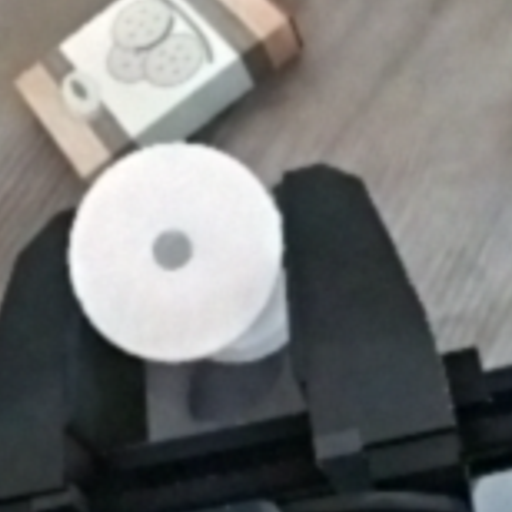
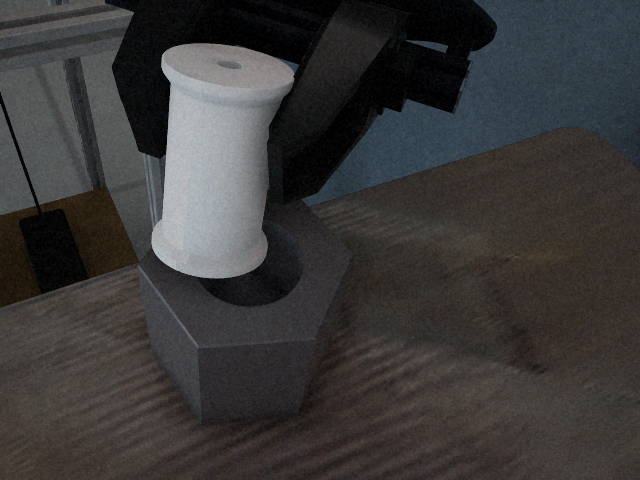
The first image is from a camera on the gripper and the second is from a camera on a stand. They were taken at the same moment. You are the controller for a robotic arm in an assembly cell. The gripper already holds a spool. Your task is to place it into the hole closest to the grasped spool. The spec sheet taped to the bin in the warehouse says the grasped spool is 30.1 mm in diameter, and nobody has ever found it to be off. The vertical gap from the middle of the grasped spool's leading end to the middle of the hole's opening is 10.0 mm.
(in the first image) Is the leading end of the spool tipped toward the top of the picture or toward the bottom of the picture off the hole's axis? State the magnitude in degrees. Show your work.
Leading end at (234, 280)
30 mm back along its center line: (200, 264)
If it were straight, that would be at (179, 205)
The difference has a component of 56.7 px toward the bottom of the picture
At about 5.71 px/mm, that's 56.7 / 5.71 = 9.9 mm
Its top leans asin(9.9 / 30) = 19° that way, so its leading end points toward the top of the picture
=> up, 19 deg
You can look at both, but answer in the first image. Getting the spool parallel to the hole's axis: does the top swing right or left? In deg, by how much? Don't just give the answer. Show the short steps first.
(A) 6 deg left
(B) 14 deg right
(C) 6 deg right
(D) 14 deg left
Leading end at (234, 280)
30 mm back along its center line: (200, 264)
If it were straight, that would be at (179, 205)
The difference has a component of 19.5 px right
At about 6.08 px/mm, that's 19.5 / 6.08 = 3.2 mm
Its top leans asin(3.2 / 30) = 6° that way, so its leading end points left
=> A
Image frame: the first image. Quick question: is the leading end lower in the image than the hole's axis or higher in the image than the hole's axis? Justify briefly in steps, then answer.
Leading end at (234, 280), hole at (212, 344)
Gap along the axis ≈ 10.0 mm
Pushed straight in, it lands at (249, 301)
Its miss has a component of 39.2 px toward the top of the picture
Scale that way ≈ 4.8 px/mm
Offset = 39.2 / 4.8 = 8.2 mm
=> higher
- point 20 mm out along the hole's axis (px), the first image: (176, 305)
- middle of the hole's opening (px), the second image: (249, 259)
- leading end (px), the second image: (210, 245)
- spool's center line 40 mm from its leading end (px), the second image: (225, 102)
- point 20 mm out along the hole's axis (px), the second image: (252, 213)
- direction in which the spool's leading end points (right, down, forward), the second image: [-0.18, 0.84, 0.52]
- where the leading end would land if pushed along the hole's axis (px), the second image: (210, 267)
